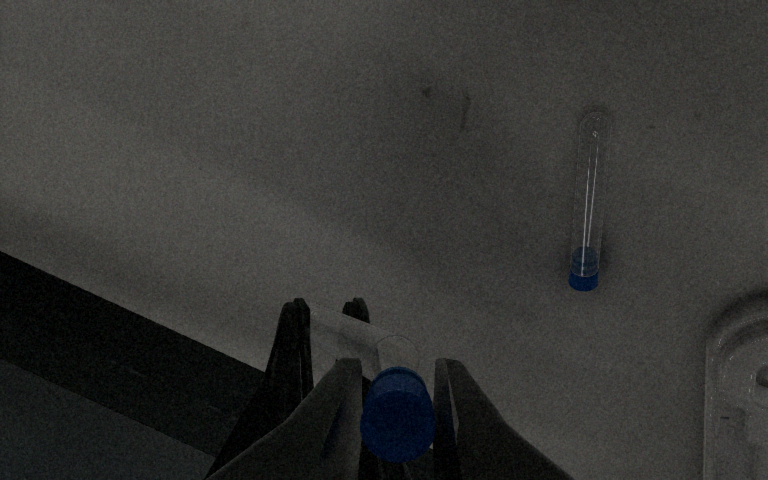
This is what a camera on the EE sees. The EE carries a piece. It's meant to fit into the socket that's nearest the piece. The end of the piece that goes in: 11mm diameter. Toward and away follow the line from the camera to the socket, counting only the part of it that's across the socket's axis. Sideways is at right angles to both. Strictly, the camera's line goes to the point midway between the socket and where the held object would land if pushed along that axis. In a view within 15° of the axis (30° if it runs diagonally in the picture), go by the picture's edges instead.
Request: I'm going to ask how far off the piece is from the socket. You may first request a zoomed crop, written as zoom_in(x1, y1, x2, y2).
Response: zoom_in(270, 250, 500, 480)
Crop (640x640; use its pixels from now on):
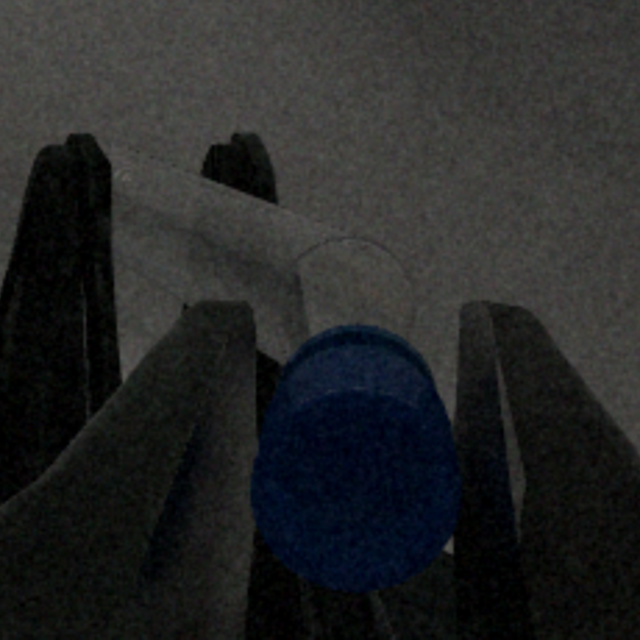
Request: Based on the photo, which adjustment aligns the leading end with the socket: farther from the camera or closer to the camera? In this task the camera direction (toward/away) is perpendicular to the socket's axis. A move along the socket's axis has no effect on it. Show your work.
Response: Leading end at [356, 393], socket at [345, 313]
Gap along the axis ≈ 19.5 mm
Pushed straight in, it lands at [265, 339]
Its miss has a component of 58.7 px closer to the camera
Scale that way ≈ 11.86 px/mm
Offset = 58.7 / 11.86 = 4.9 mm
So: Farther
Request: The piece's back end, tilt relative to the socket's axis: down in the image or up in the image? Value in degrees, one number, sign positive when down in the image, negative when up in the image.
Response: 17
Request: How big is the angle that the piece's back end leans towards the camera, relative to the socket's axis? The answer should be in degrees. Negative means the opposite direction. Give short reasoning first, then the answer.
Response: Leading end at [356, 393]
10 mm back along its center line: [356, 450]
If it were straight, that would be at [413, 427]
The difference has a component of 34.4 px closer to the camera
At about 14.17 px/mm, that's 34.4 / 14.17 = 2.4 mm
Its back end leans asin(2.4 / 10) = 14° that way, so its leading end points farther from the camera
So: 14
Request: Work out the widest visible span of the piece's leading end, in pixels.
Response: 159
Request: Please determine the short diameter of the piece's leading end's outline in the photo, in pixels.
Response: 151
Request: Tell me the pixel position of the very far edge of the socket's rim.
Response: [403, 345]
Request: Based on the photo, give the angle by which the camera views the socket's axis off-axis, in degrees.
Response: 23
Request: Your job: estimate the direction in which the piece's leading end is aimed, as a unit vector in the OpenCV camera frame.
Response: [0.02, -0.16, 0.99]
